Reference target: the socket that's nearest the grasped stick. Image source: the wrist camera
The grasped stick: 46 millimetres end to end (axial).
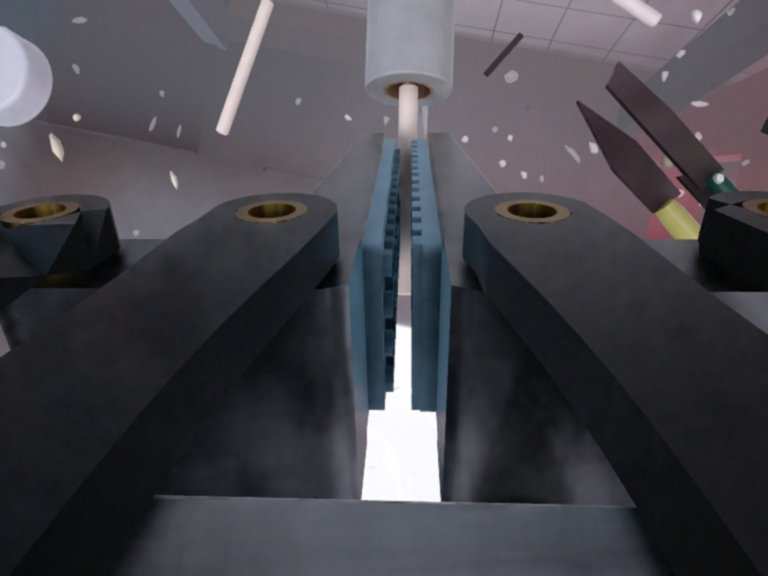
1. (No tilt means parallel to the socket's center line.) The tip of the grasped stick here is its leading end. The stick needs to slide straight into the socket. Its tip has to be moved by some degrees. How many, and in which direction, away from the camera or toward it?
2 degrees, away from the camera.

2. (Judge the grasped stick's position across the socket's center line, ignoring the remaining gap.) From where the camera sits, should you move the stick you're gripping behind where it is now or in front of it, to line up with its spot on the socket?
Behind
